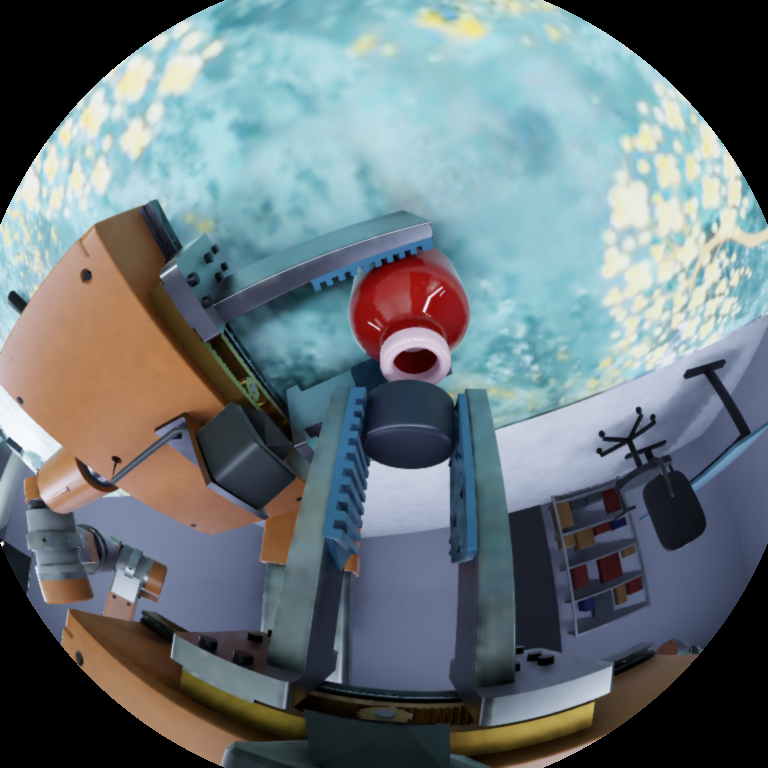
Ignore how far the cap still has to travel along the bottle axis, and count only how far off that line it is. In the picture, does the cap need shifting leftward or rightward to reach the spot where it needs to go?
It needs shifting rightward.

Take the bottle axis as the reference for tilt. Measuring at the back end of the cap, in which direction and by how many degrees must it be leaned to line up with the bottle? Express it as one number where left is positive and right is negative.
-5.7°

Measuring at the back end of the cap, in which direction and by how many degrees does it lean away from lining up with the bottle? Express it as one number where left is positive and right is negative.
+5.7°

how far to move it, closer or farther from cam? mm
closer, 5.3 mm

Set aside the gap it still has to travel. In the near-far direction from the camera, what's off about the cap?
It's too far from the camera.
